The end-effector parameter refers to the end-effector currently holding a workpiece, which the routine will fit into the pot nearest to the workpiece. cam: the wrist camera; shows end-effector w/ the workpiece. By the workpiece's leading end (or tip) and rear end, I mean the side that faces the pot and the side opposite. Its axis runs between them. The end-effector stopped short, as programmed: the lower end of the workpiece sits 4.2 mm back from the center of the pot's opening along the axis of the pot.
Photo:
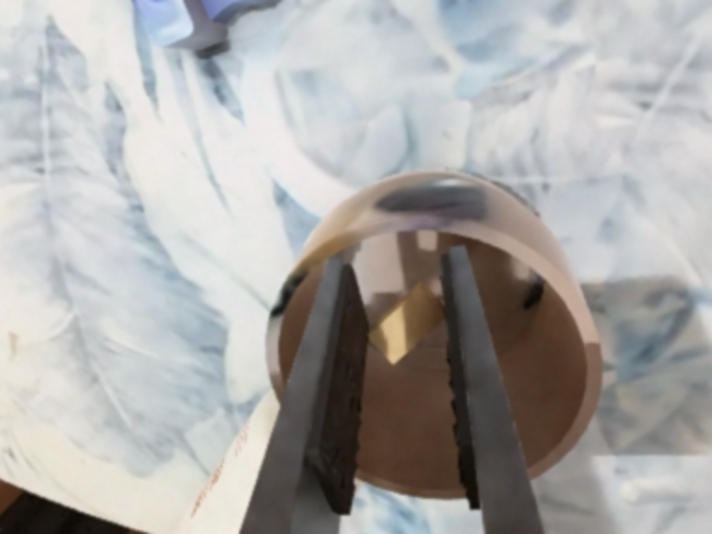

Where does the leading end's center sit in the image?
(408, 317)
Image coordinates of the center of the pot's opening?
(425, 373)
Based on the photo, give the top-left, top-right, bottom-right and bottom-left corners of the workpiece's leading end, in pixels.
(369, 327), (421, 280), (447, 307), (395, 354)
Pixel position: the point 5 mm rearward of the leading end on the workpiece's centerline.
(406, 325)
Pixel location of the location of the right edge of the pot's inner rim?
(584, 397)
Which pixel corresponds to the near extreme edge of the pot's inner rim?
(442, 231)
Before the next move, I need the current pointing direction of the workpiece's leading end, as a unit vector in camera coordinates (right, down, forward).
[0.10, -0.08, 0.99]
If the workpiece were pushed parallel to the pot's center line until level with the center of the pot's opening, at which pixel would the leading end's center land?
(409, 309)
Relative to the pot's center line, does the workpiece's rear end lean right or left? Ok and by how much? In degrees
Right, 1 deg
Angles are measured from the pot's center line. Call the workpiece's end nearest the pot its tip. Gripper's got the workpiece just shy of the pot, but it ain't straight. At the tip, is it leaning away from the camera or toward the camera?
Away
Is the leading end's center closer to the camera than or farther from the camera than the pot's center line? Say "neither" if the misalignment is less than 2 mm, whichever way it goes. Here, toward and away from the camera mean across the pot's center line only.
Closer
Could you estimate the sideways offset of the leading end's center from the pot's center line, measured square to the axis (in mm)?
21.7 mm
